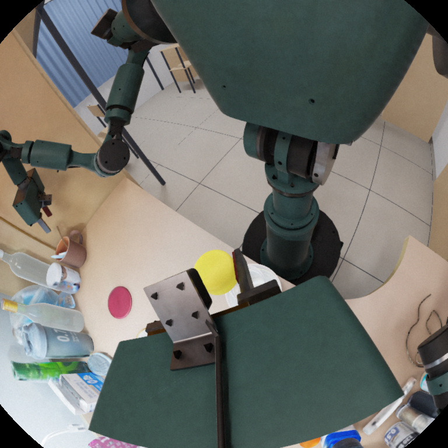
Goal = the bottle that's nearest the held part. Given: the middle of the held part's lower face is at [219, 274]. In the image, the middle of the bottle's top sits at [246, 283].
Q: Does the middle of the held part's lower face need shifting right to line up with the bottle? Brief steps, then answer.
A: Lower end at [219, 274], bottle at [246, 283]
Gap along the axis ≈ 11.3 mm
Pushed straight on, it lands at [222, 277]
Its miss has a component of 23.9 px left
Scale that way ≈ 1.0 px/mm
Offset = 23.9 / 1.0 = 23.9 mm
Answer: yes
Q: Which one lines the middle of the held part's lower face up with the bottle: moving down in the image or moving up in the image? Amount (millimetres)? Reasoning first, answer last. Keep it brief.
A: Lower end at [219, 274], bottle at [246, 283]
Gap along the axis ≈ 11.3 mm
Pushed straight on, it lands at [222, 277]
Its miss has a component of 7.2 px up in the image
Scale that way ≈ 0.98 px/mm
Offset = 7.2 / 0.98 = 7.3 mm
Answer: 7.3 mm down
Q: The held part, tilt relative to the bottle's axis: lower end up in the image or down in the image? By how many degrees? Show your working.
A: Lower end at [219, 274]
10 mm back along its center line: [214, 271]
If it were straight, that would be at [216, 272]
The difference has a component of 1.2 px up in the image
At about 1.06 px/mm, that's 1.2 / 1.06 = 1.1 mm
Its upper end leans asin(1.1 / 10) = 6° that way, so its lower end points down in the image
Answer: 6 degrees down
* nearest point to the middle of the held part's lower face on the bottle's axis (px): [244, 281]
